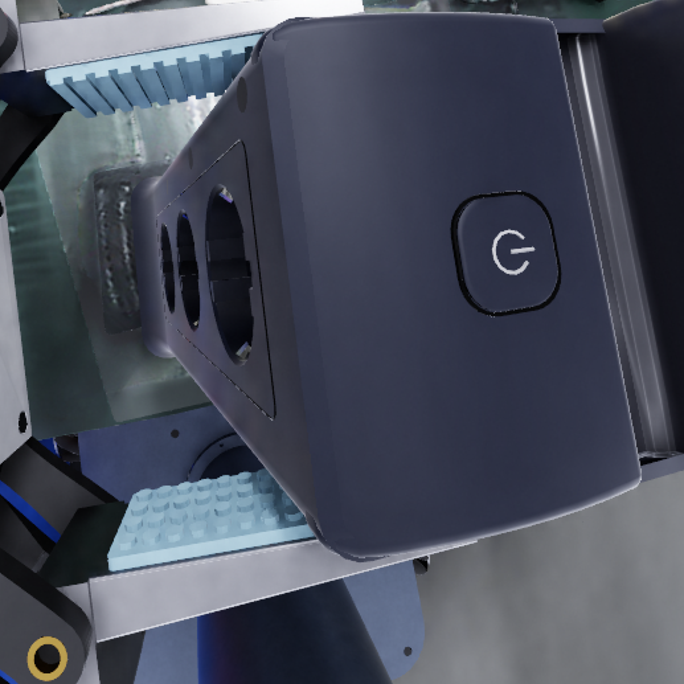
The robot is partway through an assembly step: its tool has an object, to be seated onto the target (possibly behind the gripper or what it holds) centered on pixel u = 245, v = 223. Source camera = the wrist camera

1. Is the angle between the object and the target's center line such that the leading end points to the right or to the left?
left
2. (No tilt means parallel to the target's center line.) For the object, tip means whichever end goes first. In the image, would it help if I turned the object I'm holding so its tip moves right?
Yes
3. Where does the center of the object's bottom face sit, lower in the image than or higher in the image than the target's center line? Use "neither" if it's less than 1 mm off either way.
lower
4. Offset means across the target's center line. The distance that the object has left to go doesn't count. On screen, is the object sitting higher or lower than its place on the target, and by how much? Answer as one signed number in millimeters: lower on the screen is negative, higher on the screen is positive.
-21.6 mm
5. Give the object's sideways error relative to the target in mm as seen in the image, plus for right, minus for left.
-12.6 mm
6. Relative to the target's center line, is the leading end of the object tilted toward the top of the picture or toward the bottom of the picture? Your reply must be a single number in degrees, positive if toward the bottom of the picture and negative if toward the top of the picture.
0
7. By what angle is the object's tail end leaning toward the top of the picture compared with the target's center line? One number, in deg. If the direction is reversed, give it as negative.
0
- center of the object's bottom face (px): (228, 257)
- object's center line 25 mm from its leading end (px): (239, 257)
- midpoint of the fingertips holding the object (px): (444, 240)
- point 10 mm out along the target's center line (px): (247, 222)
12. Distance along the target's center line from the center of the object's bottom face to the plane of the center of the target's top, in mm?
Hard to tell when looking along the axis: about 9 to 41 mm. A side view would settle it.
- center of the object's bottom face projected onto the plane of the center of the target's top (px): (226, 257)
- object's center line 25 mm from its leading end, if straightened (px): (232, 257)
